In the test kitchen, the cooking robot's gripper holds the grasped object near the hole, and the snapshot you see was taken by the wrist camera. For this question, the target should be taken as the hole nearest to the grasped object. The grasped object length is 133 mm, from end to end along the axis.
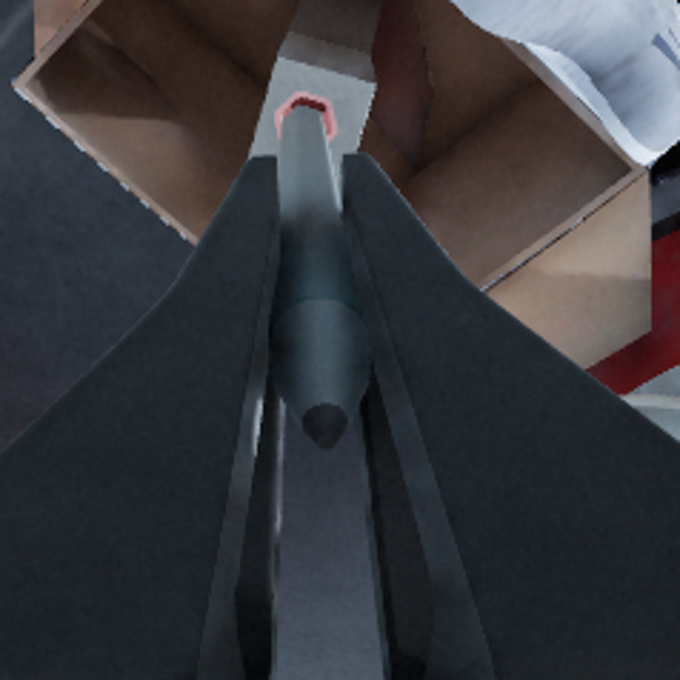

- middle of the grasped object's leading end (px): (303,126)
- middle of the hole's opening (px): (305,123)
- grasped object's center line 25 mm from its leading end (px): (305,150)
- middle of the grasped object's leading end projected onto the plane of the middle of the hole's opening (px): (305,112)
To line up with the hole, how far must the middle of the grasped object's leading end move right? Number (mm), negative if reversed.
0.0
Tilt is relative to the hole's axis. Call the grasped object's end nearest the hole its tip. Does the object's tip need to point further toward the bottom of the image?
No
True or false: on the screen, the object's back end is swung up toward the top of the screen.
True
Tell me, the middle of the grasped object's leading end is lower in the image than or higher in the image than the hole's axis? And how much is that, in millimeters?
2.4 mm higher
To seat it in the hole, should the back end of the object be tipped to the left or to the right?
left
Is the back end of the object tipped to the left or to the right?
right
